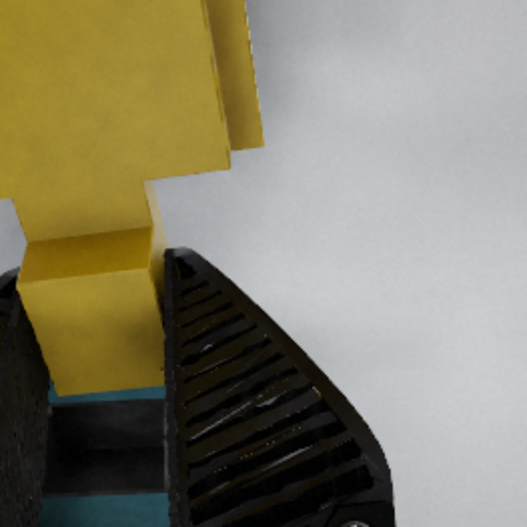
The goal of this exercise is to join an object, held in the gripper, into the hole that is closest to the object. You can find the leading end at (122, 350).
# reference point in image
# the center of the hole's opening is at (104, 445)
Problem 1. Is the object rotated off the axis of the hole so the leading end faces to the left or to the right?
right
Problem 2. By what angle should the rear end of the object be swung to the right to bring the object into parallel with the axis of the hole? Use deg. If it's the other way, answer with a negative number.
+7
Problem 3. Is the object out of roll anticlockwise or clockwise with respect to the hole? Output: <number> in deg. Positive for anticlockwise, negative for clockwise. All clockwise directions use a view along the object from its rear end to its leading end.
-3
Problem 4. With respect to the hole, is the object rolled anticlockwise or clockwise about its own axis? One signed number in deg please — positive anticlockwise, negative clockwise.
-3
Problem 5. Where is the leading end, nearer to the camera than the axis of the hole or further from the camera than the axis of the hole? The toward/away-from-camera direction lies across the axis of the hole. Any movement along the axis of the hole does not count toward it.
nearer
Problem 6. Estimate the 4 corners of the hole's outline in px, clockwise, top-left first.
(50, 406), (163, 401), (164, 488), (38, 494)
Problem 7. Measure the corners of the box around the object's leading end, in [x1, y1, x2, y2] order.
[57, 305, 182, 397]
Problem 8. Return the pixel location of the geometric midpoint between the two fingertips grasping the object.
(107, 271)
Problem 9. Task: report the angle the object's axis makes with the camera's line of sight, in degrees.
48°
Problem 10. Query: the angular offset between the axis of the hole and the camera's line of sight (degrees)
42°
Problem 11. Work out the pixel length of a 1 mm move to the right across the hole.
5.5
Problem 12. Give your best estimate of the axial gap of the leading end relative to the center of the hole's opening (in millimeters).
24 mm
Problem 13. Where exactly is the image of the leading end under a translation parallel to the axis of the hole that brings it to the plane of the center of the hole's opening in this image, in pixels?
(133, 445)
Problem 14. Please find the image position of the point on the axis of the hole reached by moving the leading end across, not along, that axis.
(90, 350)
